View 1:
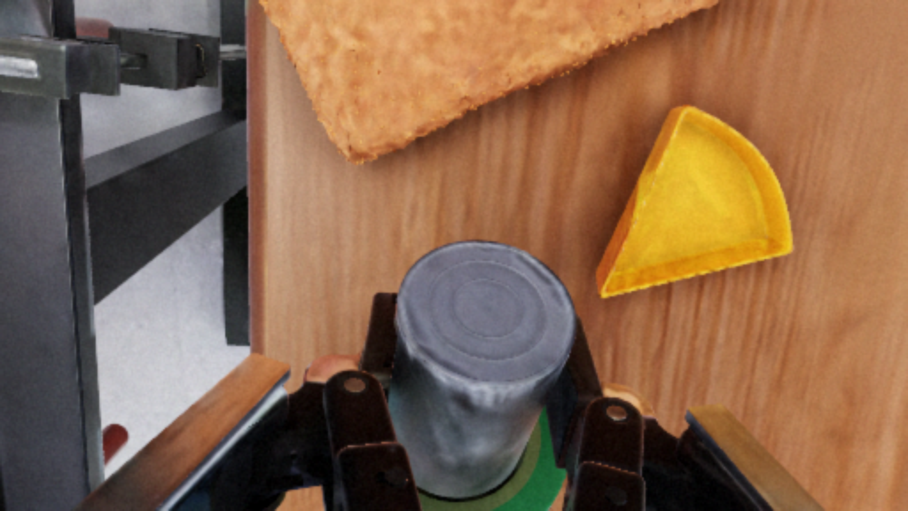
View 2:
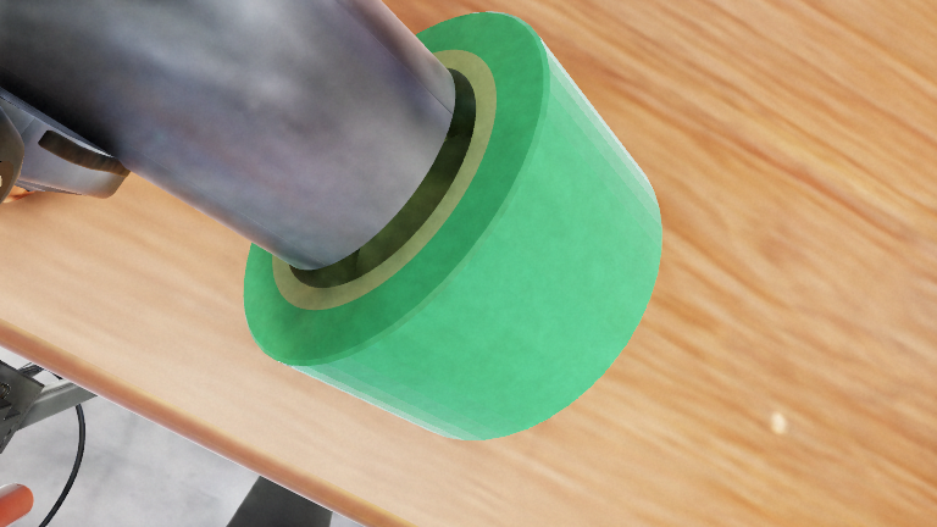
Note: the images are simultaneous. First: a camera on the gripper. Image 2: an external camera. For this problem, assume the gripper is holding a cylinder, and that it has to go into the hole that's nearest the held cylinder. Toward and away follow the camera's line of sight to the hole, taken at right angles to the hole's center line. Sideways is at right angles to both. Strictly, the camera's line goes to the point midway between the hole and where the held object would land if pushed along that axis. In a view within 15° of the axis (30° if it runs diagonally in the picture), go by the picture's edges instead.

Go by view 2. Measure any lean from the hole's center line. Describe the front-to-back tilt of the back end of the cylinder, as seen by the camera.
Leaning away from the camera
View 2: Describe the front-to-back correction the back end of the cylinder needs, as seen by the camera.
Leaning toward the camera
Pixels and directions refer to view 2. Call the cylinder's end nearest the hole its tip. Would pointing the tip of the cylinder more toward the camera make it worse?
Yes
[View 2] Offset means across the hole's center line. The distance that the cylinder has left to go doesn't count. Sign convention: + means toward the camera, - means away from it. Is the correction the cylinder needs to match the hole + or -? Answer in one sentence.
The correction is -.
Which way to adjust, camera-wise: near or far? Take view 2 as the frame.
Far.
